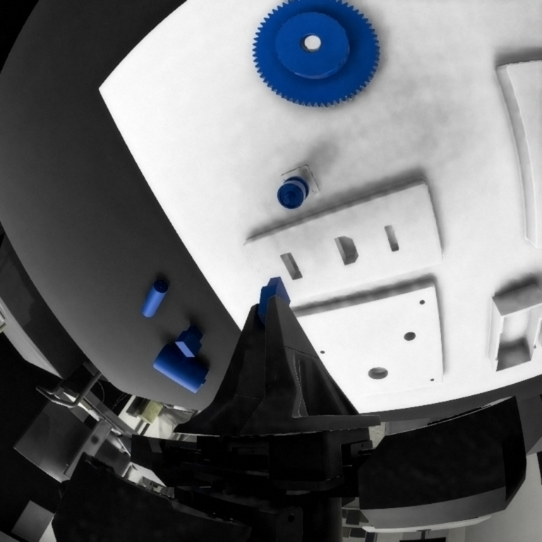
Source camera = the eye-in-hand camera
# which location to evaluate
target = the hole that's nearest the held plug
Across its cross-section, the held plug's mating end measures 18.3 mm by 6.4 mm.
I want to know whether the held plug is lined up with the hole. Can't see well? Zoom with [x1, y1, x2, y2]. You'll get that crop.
[240, 220, 340, 320]
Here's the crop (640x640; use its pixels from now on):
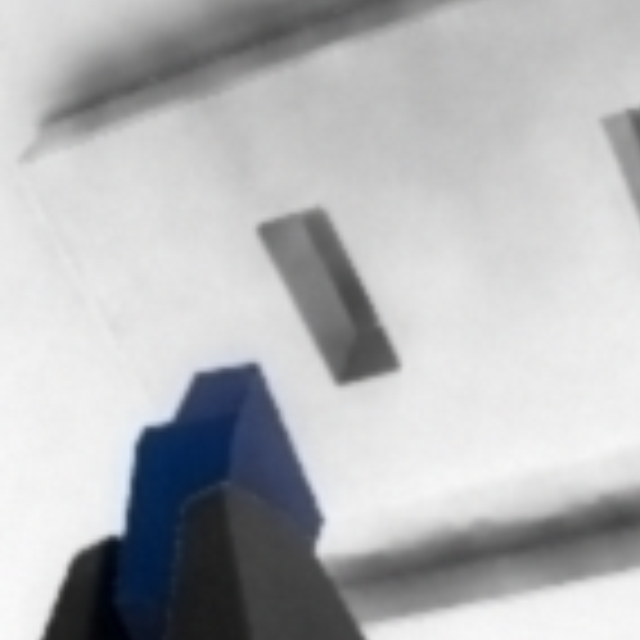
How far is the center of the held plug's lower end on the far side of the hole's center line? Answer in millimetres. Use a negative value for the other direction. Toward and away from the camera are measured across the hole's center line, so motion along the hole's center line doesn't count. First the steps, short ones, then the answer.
Leading end at (260, 448), hole at (329, 298)
Gap along the axis ≈ 19.1 mm
Pushed straight in, it lands at (309, 336)
Its miss has a component of 43.5 px farther from the camera
Scale that way ≈ 8.24 px/mm
Offset = 43.5 / 8.24 = 5.3 mm
Answer: +5.3
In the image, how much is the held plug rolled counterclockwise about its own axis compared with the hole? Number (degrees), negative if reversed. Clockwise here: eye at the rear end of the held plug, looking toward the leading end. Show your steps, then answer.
Across its leading end, its midline runs from (228, 453) to (292, 443)
Matched to the hole, that would run from (230, 456) to (291, 440)
So it's rolled about 6° clockwise
Answer: -6
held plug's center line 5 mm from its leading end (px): (247, 482)
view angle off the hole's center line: 34°
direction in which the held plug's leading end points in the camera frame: [0.26, -0.54, 0.80]
